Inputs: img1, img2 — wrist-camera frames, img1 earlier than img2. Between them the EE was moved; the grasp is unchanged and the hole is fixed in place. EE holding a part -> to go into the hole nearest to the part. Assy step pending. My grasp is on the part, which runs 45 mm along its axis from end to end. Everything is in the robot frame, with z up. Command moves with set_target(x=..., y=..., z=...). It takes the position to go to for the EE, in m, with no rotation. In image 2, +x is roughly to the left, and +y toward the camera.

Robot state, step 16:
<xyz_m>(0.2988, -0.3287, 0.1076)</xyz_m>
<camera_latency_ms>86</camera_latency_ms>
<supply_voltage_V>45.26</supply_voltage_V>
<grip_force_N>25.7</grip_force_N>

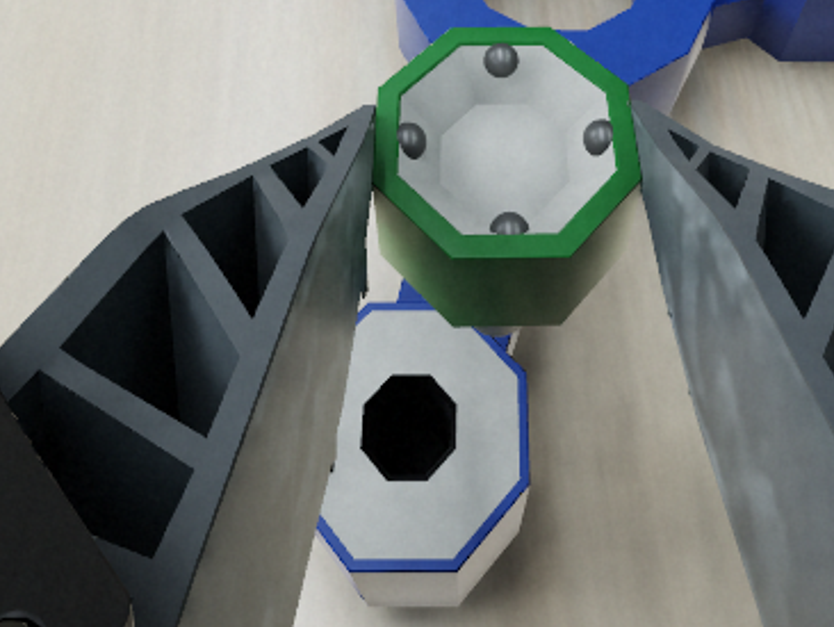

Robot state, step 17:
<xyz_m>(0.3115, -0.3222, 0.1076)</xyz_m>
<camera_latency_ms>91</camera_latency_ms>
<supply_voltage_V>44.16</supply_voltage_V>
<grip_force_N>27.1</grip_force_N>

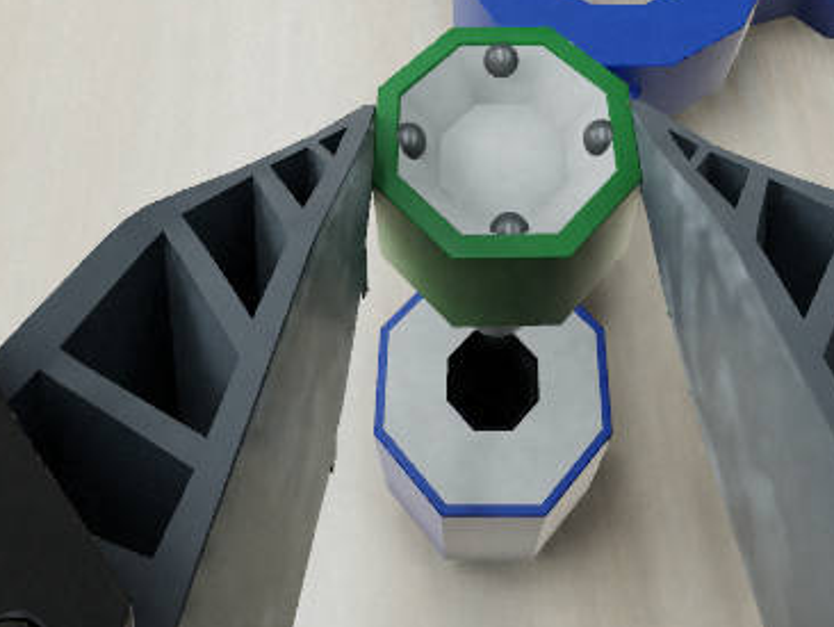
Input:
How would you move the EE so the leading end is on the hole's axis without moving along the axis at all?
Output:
set_target(x=0.3117, y=-0.3173, z=0.1076)
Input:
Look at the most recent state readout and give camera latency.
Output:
91 ms
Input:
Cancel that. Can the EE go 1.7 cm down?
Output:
set_target(x=0.3115, y=-0.3222, z=0.0906)
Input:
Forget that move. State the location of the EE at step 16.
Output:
(0.2988, -0.3287, 0.1076)
